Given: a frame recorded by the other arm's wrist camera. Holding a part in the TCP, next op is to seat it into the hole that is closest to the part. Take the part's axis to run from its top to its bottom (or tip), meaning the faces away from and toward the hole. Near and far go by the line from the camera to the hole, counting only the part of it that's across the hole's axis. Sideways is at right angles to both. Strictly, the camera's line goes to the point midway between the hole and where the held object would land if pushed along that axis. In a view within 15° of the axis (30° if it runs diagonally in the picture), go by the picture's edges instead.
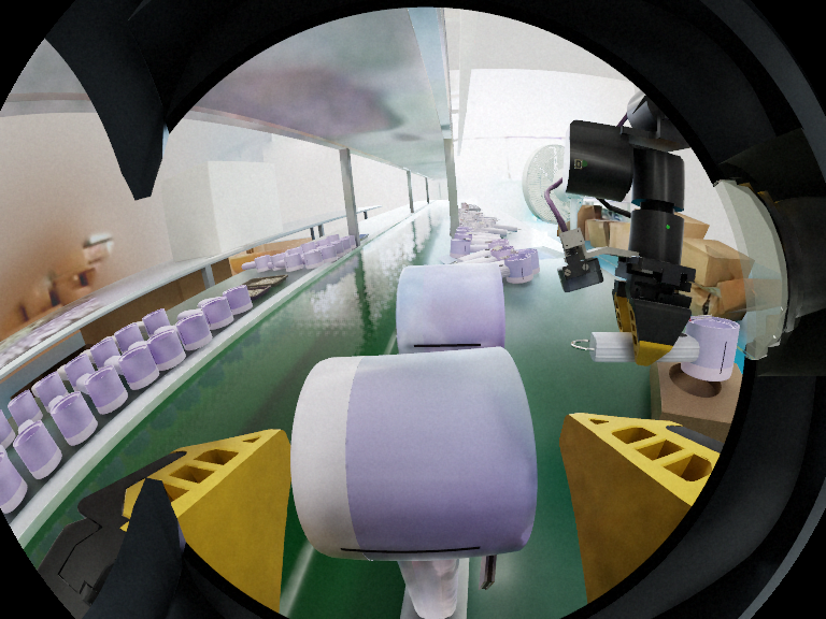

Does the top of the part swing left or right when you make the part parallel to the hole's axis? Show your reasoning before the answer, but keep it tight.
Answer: Bottom at (705,371)
50 mm back along its center line: (712,325)
If it were straight, that would be at (718,328)
The difference has a component of 6.4 px left
At about 0.85 px/mm, that's 6.4 / 0.85 = 7.5 mm
Its top leans asin(7.5 / 50) = 9° that way, so its bottom points right
Answer: Right
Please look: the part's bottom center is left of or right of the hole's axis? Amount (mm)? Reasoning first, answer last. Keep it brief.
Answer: Bottom at (705,371), hole at (695,378)
Gap along the axis ≈ 11.2 mm
Pushed straight in, it lands at (702,380)
Its miss has a component of 6.9 px right
Scale that way ≈ 0.8 px/mm
Offset = 6.9 / 0.8 = 8.6 mm
Answer: Right, 8.6 mm
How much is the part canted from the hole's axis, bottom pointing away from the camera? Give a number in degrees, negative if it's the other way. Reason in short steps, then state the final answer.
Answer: If it were straight, the part would be seen about 64° from end-on
It's seen about 72° from end-on
Its top leans 72 - 64 = 8° away from the camera, so its bottom points towards the camera
Answer: -8
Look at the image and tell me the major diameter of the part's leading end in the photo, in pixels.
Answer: 51 px
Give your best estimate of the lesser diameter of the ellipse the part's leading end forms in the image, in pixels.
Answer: 18 px
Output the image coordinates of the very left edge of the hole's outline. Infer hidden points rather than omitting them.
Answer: (669,368)
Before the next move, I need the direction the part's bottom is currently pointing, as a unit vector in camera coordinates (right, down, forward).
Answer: [0.06, 0.98, 0.17]
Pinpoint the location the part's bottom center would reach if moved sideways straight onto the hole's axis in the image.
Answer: (698,370)
